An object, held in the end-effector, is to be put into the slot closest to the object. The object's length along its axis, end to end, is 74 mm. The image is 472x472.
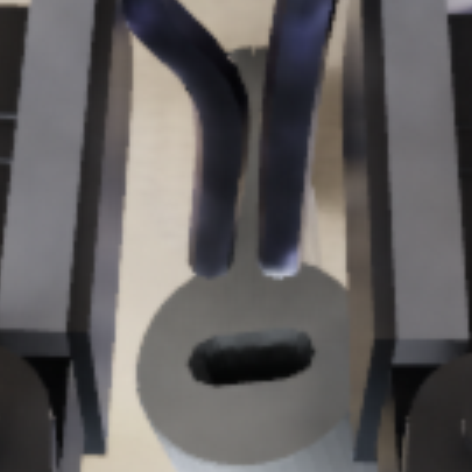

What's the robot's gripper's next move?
Tilt the object's tail end 13 degrees left and 8 degrees farther from the camera, pivoting on its leading end. Shift the object 2.9 mm left and 2.4 mm closer to the camera. Then slide it straight in.
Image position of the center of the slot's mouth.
[251, 357]
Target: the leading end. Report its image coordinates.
[243, 268]
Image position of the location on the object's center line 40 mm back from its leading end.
[269, 46]
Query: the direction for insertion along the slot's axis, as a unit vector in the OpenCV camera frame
[0.22, 0.52, 0.83]
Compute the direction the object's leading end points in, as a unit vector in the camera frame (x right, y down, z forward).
[-0.04, 0.48, 0.88]
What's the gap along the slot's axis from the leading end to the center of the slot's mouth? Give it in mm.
13.4 mm
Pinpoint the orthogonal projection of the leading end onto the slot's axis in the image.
[225, 296]
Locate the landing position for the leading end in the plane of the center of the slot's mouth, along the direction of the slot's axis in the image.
[268, 329]
